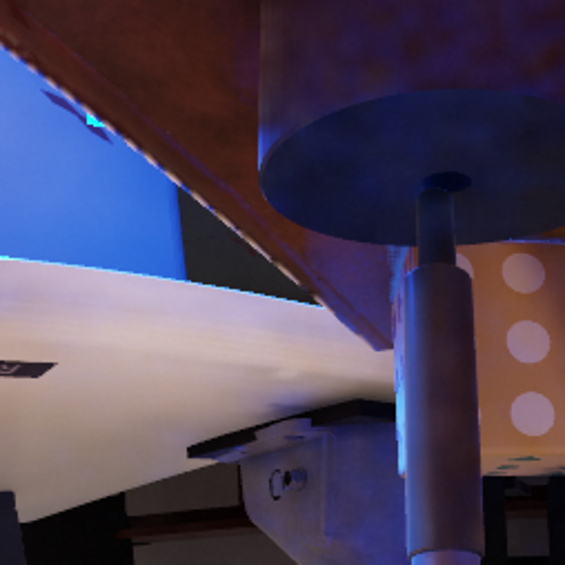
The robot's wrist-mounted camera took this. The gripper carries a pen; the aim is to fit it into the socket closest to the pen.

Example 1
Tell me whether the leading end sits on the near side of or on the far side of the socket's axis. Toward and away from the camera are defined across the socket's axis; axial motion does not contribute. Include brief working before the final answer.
Leading end at (434, 196), socket at (447, 182)
Gap along the axis ≈ 0.9 mm
Pushed straight in, it lands at (434, 191)
Its miss has a component of 7.9 px to the far side
Scale that way ≈ 3.07 px/mm
Offset = 7.9 / 3.07 = 2.6 mm
Answer: Far side
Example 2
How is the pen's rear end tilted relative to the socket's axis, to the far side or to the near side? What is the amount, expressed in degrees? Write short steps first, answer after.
If it were straight, the pen would be seen about 65° from end-on
It's seen about 51° from end-on
Its rear end leans 65 - 51 = 14° to the near side, so its leading end points to the far side
Answer: Near side, 14 degrees
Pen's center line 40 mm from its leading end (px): (443, 465)
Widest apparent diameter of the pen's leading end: 36 px
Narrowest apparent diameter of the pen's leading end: 21 px
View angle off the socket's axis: 64 degrees
